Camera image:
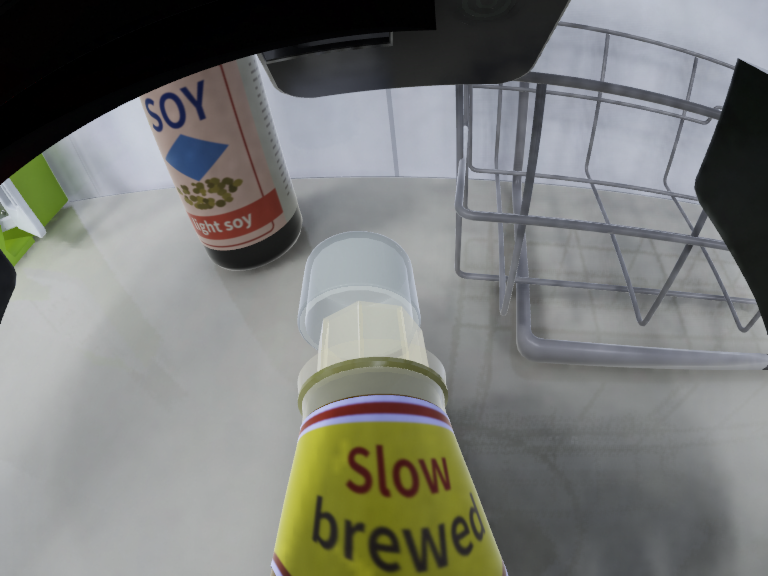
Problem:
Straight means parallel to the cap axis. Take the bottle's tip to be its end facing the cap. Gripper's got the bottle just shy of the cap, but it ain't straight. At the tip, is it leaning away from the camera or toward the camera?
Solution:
Away
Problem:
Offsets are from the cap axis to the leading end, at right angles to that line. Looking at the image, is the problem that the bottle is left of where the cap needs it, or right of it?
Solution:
It's right of it.
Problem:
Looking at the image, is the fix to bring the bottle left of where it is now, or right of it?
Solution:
The fix is to bring it left.
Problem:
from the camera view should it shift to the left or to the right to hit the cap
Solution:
to the left
